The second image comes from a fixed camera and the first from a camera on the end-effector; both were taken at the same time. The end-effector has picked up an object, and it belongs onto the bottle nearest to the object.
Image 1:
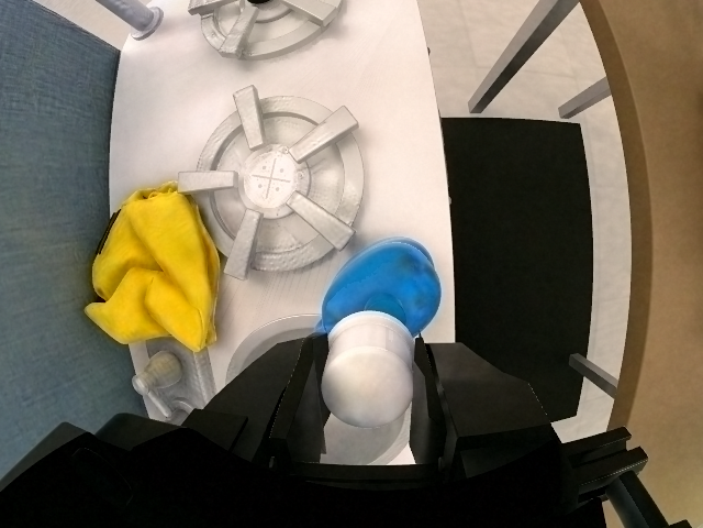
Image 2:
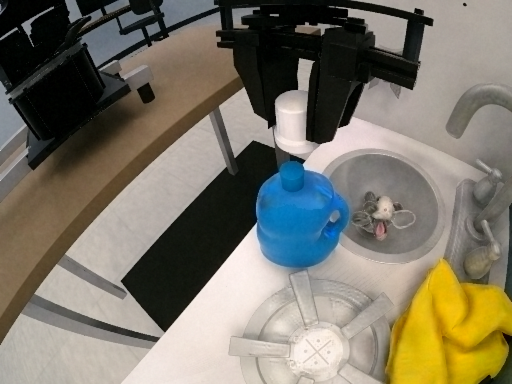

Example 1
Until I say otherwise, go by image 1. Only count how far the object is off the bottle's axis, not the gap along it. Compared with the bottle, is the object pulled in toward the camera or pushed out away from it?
Pushed out
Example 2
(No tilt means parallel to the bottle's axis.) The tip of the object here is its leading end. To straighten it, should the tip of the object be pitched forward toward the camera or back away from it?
The tip should be pitched forward toward the camera.
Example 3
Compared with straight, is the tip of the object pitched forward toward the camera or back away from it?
The tip is pitched back away from the camera.
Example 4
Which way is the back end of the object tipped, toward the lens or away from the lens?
Toward the lens
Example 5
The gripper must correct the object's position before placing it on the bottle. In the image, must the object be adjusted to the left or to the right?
To the right
